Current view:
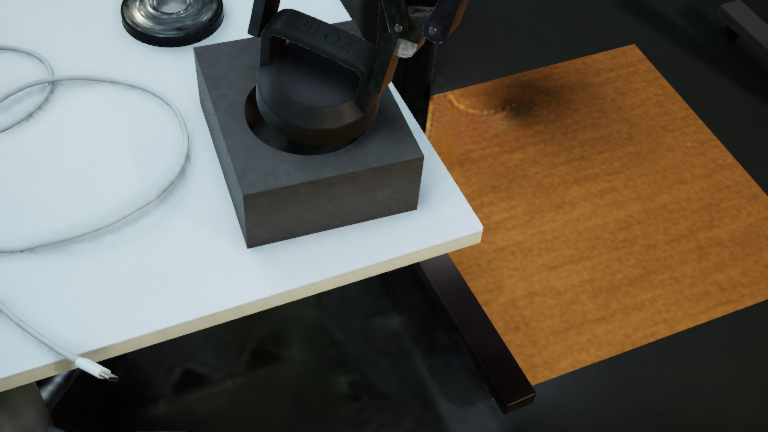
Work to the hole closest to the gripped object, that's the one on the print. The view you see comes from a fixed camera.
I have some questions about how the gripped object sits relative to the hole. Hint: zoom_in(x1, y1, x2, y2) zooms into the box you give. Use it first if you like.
zoom_in(190, 0, 430, 240)
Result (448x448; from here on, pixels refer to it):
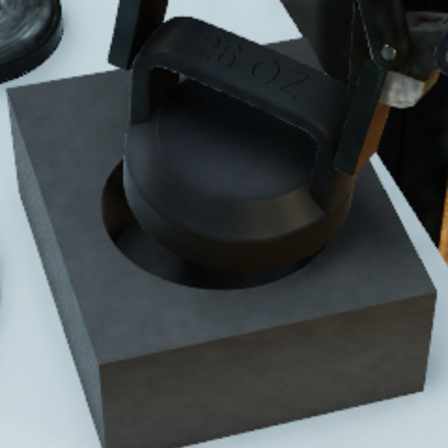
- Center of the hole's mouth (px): [220, 204]
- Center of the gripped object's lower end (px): [238, 181]
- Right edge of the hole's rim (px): [339, 205]
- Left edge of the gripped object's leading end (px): [123, 175]
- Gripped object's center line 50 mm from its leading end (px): [248, 76]
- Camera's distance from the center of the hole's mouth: 58.5 cm
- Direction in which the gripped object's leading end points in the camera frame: [-0.12, 0.54, 0.84]
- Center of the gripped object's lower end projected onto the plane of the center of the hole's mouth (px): [238, 203]
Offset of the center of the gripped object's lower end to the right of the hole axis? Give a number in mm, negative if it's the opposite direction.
6.0
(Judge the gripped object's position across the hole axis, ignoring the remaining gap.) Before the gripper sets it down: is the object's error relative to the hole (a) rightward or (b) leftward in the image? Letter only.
a
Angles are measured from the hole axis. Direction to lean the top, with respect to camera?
Away from the camera.
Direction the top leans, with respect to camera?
Toward the camera.
